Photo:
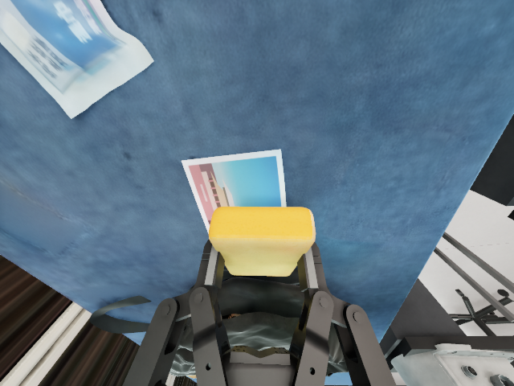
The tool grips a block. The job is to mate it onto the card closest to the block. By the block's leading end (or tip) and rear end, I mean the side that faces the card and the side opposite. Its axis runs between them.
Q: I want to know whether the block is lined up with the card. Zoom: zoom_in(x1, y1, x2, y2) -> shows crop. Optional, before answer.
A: zoom_in(150, 30, 420, 300)
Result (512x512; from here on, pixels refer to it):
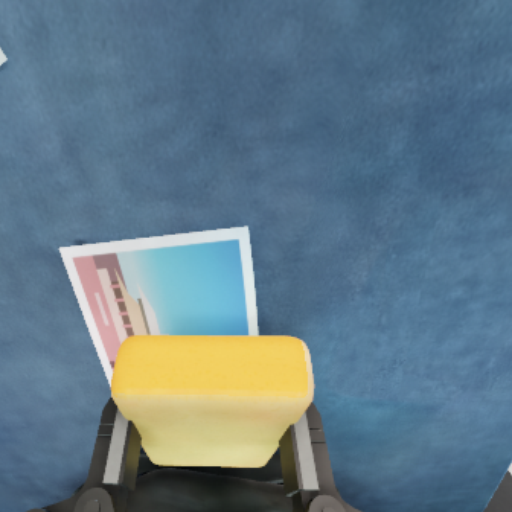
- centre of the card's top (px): (177, 352)
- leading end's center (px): (210, 388)
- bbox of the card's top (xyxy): [60, 229, 260, 430]
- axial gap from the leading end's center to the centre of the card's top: 26.6 mm
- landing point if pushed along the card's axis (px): (210, 354)
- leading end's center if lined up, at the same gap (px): (171, 385)

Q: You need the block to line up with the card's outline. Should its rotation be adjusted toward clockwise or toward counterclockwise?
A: It should be adjusted toward counterclockwise.

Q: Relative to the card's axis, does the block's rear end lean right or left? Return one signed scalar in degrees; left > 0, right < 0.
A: -2

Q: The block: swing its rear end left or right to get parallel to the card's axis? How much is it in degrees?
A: left, 2°

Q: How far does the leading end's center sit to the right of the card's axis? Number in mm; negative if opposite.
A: 19.4

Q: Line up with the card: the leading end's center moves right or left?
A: left

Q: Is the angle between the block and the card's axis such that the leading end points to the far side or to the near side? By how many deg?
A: near side, 21°

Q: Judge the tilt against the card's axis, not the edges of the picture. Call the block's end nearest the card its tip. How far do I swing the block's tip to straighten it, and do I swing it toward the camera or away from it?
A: 21°, away from the camera

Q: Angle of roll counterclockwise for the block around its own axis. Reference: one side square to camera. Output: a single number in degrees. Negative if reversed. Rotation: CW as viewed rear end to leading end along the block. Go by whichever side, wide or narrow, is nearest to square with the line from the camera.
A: -1
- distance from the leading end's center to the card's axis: 19.5 mm
